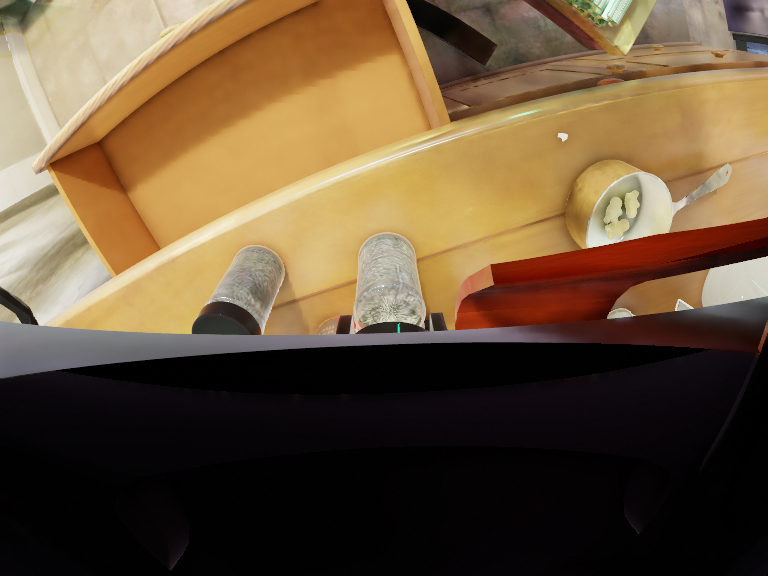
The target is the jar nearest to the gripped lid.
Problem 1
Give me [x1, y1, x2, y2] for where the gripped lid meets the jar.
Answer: [290, 240, 480, 430]
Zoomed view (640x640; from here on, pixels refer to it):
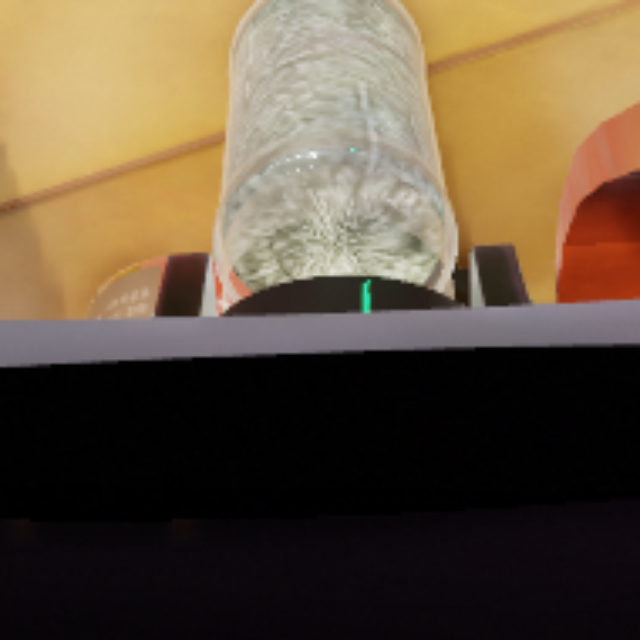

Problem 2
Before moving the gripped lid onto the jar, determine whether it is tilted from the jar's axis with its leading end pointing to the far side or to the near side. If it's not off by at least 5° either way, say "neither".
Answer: Near side

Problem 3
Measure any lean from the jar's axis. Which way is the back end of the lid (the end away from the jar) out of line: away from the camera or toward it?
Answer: Away from the camera

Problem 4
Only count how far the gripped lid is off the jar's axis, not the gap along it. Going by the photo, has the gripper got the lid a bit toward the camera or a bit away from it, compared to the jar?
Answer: A bit toward the camera, 5 mm.

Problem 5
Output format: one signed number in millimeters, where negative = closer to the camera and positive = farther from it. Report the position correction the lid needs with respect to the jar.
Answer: 5

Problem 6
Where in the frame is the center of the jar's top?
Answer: [335, 256]

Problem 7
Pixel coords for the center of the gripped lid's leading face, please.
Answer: [343, 356]

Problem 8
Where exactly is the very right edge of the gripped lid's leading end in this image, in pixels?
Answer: [486, 351]

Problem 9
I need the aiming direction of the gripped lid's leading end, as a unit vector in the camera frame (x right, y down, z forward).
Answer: [-0.01, -0.75, 0.66]

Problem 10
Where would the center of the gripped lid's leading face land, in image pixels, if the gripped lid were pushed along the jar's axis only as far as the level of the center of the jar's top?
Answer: [337, 235]

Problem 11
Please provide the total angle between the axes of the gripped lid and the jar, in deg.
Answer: 15
